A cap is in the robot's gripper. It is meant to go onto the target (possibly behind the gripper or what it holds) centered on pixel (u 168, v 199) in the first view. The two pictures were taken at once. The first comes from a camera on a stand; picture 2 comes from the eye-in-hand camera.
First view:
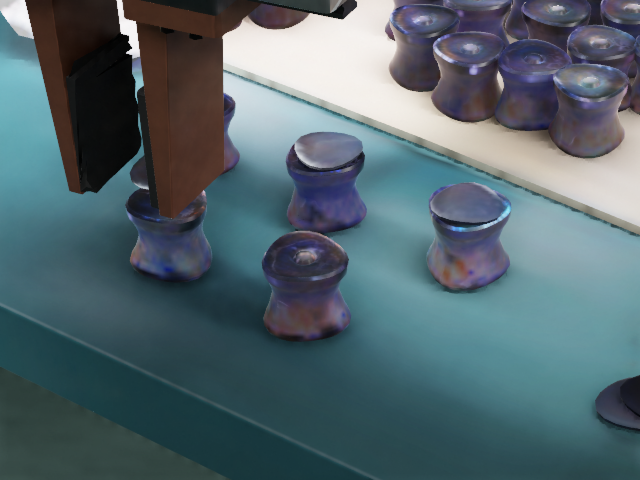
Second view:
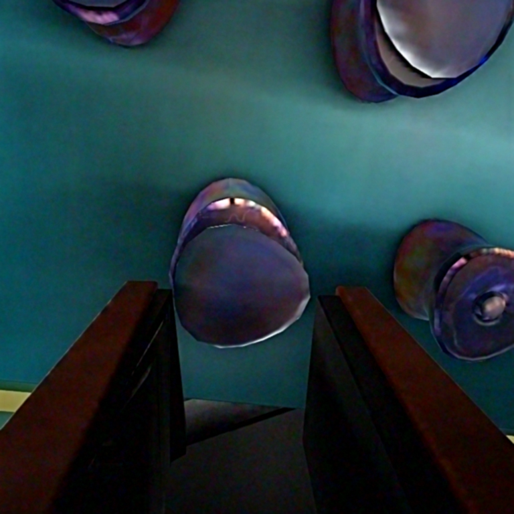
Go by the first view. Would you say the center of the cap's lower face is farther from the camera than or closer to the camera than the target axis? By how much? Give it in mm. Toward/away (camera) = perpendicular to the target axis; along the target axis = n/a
farther, 1 mm
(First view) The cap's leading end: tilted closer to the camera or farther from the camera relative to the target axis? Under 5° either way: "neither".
neither
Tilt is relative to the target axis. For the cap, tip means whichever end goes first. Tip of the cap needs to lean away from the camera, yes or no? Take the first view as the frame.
No
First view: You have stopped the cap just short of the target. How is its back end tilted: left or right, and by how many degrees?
Left, 4°
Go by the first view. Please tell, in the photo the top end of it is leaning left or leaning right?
left
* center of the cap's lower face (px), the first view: [166, 170]
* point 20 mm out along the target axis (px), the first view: [162, 138]
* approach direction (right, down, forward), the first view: [0.02, 0.82, 0.58]
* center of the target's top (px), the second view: [236, 270]
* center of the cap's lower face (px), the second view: [238, 287]
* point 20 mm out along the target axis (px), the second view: [241, 325]
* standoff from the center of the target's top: 9 mm
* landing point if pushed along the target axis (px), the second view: [236, 266]
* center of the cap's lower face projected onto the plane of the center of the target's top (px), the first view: [169, 198]
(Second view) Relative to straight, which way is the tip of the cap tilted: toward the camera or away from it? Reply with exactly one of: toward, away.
toward
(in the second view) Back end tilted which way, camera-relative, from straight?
Away from the camera.
